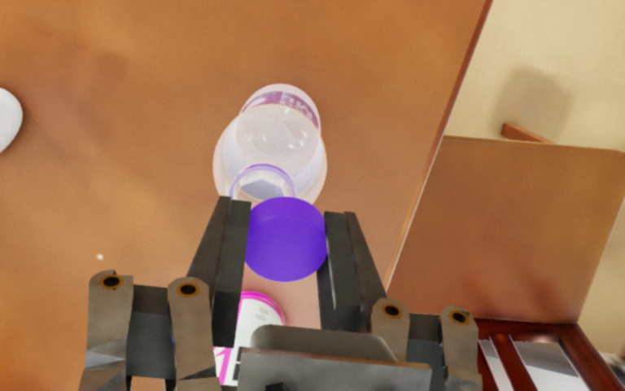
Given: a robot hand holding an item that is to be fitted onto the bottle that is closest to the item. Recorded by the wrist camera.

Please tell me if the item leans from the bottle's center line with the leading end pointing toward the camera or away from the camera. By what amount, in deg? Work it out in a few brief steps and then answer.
If it were straight, the item would be seen about 22° from end-on
It's seen about 37° from end-on
Its tail end leans 37 - 22 = 15° away from the camera, so its leading end points toward the camera
Answer: 15° toward
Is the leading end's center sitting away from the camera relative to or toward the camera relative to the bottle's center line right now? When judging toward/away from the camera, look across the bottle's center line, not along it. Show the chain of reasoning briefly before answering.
Leading end at [284, 231], bottle at [260, 205]
Gap along the axis ≈ 34.2 mm
Pushed straight on, it lands at [287, 203]
Its miss has a component of 6.2 px toward the camera
Scale that way ≈ 2.12 px/mm
Offset = 6.2 / 2.12 = 2.9 mm
Answer: toward
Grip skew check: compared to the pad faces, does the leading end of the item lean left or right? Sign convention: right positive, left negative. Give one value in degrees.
0
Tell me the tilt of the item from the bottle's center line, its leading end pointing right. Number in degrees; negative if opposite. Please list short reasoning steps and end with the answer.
Leading end at [284, 231]
10 mm back along its center line: [284, 248]
If it were straight, that would be at [283, 242]
The difference has a component of 1.7 px right
At about 2.72 px/mm, that's 1.7 / 2.72 = 0.6 mm
Its tail end leans asin(0.6 / 10) = 3° that way, so its leading end points left
Answer: -3
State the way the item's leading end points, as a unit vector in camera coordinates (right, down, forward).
[-0.03, -0.54, 0.84]
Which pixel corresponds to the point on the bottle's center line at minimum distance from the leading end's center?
[254, 234]
